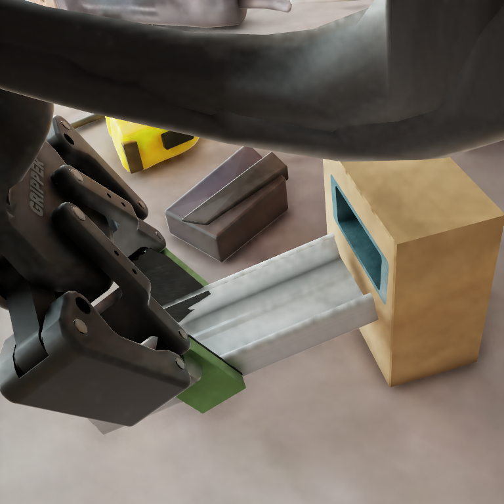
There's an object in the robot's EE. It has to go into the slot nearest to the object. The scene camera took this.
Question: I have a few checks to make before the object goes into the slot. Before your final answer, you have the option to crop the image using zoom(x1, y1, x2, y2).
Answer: zoom(120, 120, 430, 430)
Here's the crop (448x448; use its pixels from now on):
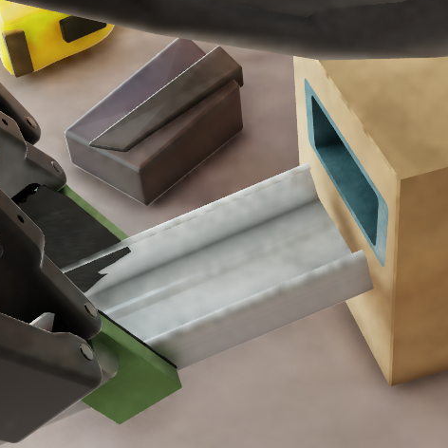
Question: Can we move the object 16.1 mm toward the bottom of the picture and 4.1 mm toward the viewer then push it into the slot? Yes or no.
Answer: No. That move goes the wrong way. Tilt the object's tail end 8° toward the top of the picture and 7° toward the viewer, pivoting on its leading end. Turn it 3° clockwise, as seen from its tail end. Move the object 16.1 mm toward the top of the picture and 4.1 mm toward the viewer. Then guide it straight in.
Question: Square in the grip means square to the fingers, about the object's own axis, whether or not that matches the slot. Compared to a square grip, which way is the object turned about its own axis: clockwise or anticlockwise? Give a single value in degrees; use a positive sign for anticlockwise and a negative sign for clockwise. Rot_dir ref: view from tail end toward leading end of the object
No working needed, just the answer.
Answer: +3
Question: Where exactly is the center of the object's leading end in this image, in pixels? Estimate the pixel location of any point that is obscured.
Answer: [339, 223]
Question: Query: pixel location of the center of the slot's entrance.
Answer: [342, 168]
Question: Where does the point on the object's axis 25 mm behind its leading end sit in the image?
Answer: [265, 255]
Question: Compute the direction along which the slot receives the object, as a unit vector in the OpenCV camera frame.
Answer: [0.96, -0.25, 0.10]
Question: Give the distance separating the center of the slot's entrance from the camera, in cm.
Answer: 26.8 cm
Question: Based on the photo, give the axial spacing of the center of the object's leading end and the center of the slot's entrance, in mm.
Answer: 4.5 mm
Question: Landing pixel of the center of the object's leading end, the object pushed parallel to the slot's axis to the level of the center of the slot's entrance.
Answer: [353, 220]
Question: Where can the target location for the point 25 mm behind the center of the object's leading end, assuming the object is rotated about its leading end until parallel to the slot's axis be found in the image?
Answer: [262, 244]
